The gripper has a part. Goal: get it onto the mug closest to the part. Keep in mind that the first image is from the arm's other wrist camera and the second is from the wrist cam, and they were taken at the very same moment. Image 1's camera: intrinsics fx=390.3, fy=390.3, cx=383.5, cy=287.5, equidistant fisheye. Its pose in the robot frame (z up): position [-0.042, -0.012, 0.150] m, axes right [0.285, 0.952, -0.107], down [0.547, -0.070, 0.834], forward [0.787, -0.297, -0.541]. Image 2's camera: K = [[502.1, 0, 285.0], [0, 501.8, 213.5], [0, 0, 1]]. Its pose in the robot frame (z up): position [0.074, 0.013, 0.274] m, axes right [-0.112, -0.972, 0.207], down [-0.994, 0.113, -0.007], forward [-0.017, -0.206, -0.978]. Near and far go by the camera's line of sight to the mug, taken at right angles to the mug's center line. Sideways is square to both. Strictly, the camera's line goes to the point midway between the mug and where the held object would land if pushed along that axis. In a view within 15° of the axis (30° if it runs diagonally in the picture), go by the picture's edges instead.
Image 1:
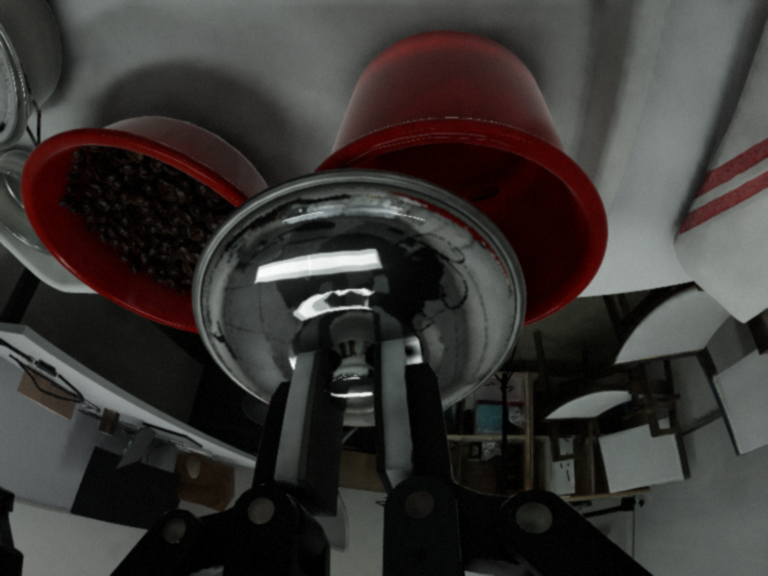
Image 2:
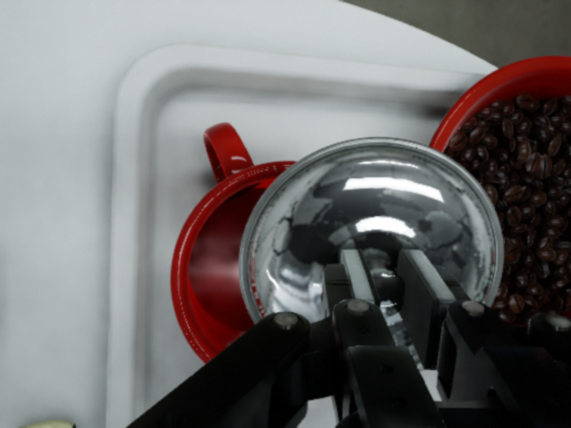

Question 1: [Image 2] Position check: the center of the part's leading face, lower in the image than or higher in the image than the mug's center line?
Higher
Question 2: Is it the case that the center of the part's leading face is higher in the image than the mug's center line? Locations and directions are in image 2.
Yes
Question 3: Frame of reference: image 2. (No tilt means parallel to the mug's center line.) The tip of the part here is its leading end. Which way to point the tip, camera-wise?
Toward the camera.
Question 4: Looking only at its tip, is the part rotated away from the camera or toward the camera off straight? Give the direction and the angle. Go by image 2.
Away from the camera, 4°
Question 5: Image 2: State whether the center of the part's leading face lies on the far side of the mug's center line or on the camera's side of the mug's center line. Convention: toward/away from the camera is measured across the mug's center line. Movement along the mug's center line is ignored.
Far side
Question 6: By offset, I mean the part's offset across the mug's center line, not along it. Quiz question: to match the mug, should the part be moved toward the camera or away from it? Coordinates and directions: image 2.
Toward it
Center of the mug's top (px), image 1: (448, 268)
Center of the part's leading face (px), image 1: (358, 329)
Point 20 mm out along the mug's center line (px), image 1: (447, 331)
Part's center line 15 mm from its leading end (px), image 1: (357, 369)
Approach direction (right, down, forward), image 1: [0.11, -0.83, 0.54]
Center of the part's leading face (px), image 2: (369, 267)
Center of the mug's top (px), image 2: (292, 276)
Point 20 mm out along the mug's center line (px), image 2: (304, 283)
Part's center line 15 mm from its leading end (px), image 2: (377, 284)
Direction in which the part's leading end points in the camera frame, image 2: [-0.02, -0.30, 0.96]
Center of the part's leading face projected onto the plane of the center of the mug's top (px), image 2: (353, 262)
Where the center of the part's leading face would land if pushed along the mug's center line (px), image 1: (366, 279)
